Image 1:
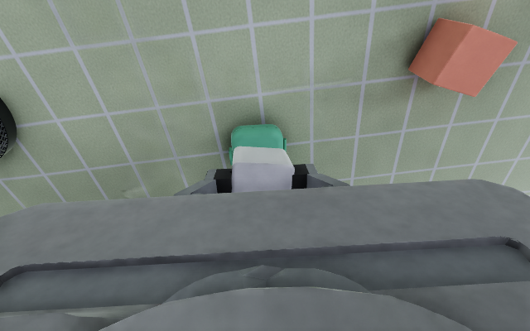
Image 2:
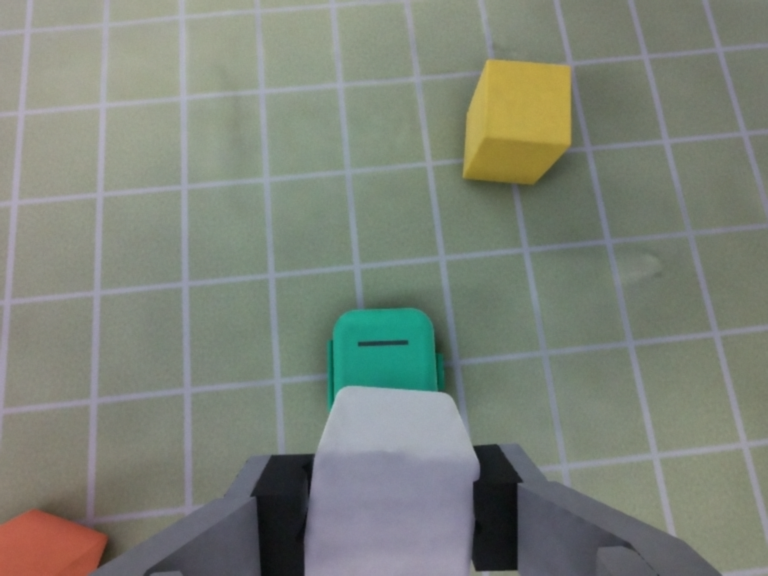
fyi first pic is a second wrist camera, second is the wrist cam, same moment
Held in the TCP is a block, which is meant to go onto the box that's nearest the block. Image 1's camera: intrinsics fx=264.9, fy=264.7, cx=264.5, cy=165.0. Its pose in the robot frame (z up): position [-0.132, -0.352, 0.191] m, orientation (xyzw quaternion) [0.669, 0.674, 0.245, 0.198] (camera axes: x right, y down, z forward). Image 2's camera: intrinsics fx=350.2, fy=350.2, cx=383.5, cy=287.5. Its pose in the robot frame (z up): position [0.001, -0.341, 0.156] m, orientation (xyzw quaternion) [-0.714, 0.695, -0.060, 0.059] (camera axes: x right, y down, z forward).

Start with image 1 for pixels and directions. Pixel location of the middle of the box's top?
(258, 160)
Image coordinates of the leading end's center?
(258, 169)
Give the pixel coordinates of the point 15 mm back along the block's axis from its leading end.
(258, 180)
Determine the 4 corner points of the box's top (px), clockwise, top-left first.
(233, 137), (281, 133), (281, 181), (239, 184)
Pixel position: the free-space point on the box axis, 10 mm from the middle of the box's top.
(259, 168)
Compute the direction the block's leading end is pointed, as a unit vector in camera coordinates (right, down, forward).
[-0.03, -0.43, 0.90]
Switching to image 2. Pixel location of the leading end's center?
(390, 445)
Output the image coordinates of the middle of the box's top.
(384, 376)
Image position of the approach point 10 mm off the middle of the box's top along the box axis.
(384, 379)
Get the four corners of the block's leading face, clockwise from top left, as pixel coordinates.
(336, 382), (454, 392), (443, 506), (325, 498)
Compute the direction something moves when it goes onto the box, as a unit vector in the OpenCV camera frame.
[0.00, 0.17, 0.99]
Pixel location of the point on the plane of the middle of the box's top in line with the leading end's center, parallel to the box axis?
(388, 421)
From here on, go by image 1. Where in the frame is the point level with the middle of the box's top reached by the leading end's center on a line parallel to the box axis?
(256, 143)
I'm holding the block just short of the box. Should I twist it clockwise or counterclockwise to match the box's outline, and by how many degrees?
Counterclockwise, 7 degrees.
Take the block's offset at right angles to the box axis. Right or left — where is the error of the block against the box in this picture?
Left
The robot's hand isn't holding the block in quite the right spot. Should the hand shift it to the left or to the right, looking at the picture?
It should shift it to the right.
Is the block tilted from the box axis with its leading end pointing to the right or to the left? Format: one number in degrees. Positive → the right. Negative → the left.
1
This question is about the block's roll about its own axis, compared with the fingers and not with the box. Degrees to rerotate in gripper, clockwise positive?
-7°
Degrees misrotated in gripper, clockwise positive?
+7°
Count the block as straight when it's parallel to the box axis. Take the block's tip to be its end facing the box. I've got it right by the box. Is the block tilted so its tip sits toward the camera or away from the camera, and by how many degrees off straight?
Tip away from the camera, 11°
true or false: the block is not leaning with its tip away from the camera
false
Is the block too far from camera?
No
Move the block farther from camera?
Yes
